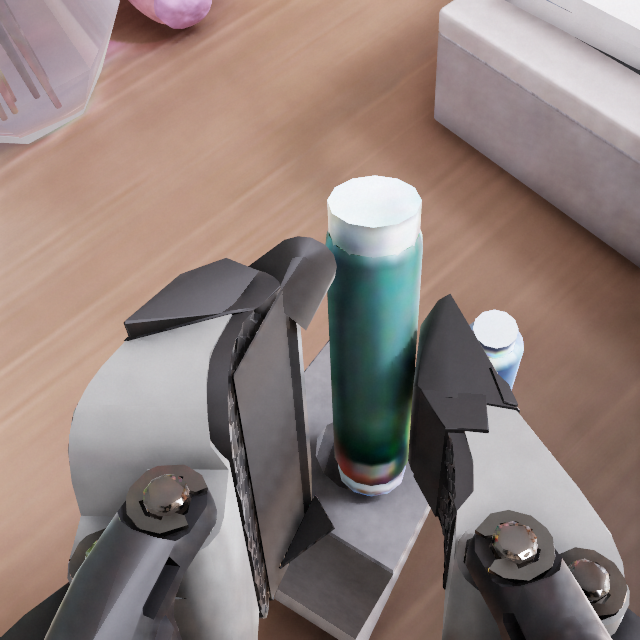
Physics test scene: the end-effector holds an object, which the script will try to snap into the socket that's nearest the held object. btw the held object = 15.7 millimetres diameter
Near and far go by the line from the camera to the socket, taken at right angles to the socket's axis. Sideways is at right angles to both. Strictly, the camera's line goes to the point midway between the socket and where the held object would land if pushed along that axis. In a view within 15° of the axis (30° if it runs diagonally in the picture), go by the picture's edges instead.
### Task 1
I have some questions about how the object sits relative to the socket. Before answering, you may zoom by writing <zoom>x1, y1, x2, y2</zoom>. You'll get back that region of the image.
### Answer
<zoom>210, 240, 590, 620</zoom>
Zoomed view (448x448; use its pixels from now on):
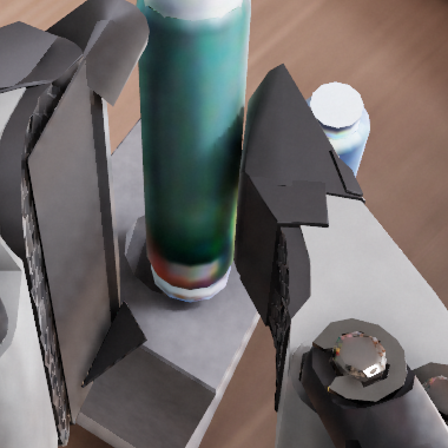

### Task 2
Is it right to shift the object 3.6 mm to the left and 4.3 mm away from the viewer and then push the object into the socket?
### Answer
Not yet. Tilt the object's rear end 13° to the right, pivoting on its leading end. Then make that move, and slide it straight in.
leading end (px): [190, 268]
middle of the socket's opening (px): [176, 251]
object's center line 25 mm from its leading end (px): [191, 174]
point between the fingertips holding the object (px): [191, 108]
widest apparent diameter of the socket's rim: 105 px
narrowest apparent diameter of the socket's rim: 86 px
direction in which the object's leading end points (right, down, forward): [0.04, 0.74, 0.67]
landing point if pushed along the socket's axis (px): [186, 277]
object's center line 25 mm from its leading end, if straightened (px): [224, 187]
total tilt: 13°
